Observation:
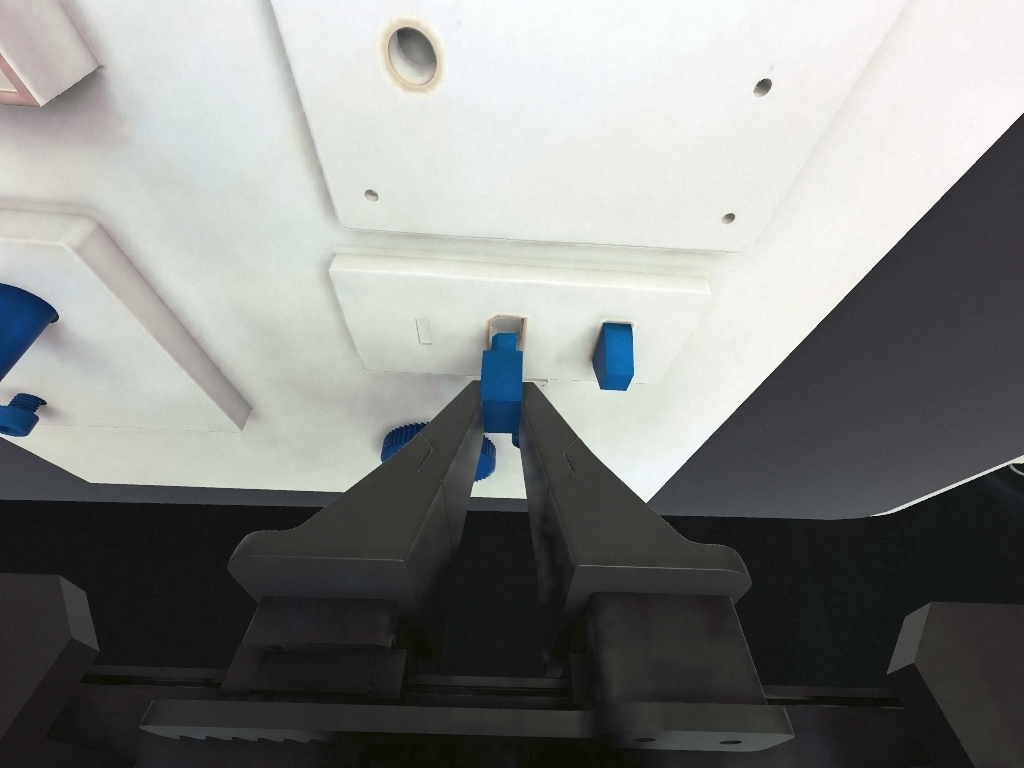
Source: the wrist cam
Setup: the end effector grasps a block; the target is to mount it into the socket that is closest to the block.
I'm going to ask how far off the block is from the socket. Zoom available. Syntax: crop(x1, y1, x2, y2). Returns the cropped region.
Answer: crop(440, 260, 610, 430)
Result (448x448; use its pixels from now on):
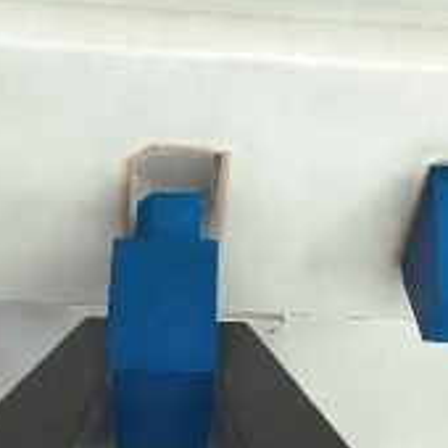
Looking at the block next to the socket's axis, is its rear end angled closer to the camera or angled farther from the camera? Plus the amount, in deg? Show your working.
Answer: If it were straight, the block would be seen about 51° from end-on
It's seen about 53° from end-on
Its rear end leans 53 - 51 = 2° farther from the camera, so its leading end points closer to the camera
=> Farther, 2°
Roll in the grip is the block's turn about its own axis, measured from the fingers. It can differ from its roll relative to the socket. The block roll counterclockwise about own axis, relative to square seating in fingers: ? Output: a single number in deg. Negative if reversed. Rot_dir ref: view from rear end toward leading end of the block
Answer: 1
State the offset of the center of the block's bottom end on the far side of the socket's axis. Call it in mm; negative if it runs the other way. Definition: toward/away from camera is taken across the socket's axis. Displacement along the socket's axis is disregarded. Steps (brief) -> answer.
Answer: Leading end at [170, 233], socket at [172, 203]
Gap along the axis ≈ 7.5 mm
Pushed straight in, it lands at [171, 188]
Its miss has a component of 14.6 px closer to the camera
Scale that way ≈ 5.06 px/mm
Offset = 14.6 / 5.06 = 2.9 mm
=> -2.9
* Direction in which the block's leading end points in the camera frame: [0.03, -0.85, 0.53]
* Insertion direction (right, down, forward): [0.01, -0.82, 0.57]
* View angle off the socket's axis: 49°
